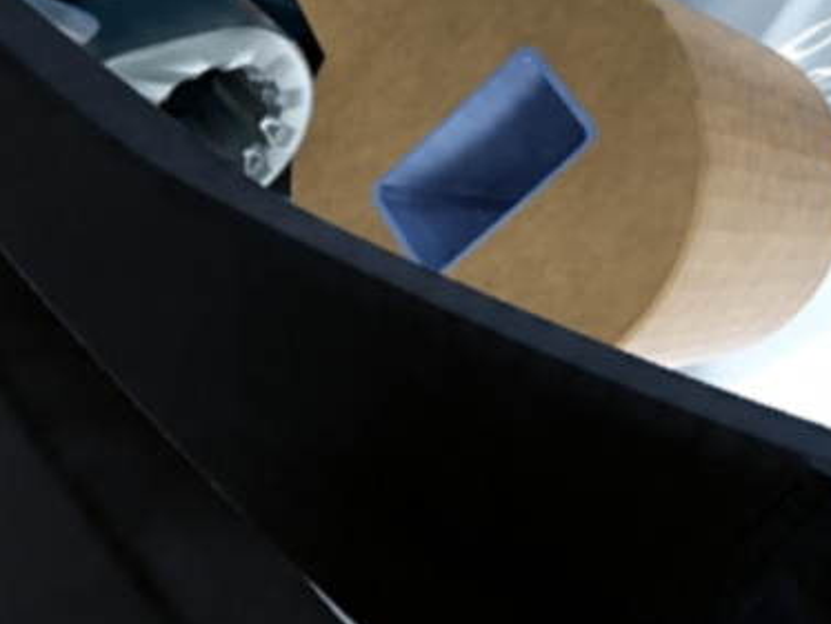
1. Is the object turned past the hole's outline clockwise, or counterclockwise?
counterclockwise
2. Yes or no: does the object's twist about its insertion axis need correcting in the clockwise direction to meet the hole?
Yes
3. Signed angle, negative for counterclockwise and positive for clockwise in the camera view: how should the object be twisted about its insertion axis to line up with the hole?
16°
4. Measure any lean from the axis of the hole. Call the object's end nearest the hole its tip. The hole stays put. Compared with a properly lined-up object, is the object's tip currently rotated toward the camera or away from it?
The tip is rotated 8° toward the camera.
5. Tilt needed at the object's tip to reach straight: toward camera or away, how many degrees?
Away, 8°
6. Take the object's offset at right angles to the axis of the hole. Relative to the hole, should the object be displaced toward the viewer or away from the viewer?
Toward the viewer
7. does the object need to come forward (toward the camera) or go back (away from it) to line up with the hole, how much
forward, 4.6 mm
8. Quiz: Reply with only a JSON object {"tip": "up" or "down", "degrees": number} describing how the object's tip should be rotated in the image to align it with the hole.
{"tip": "up", "degrees": 4}
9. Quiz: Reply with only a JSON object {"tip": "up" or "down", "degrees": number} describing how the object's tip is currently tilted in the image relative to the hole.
{"tip": "down", "degrees": 4}
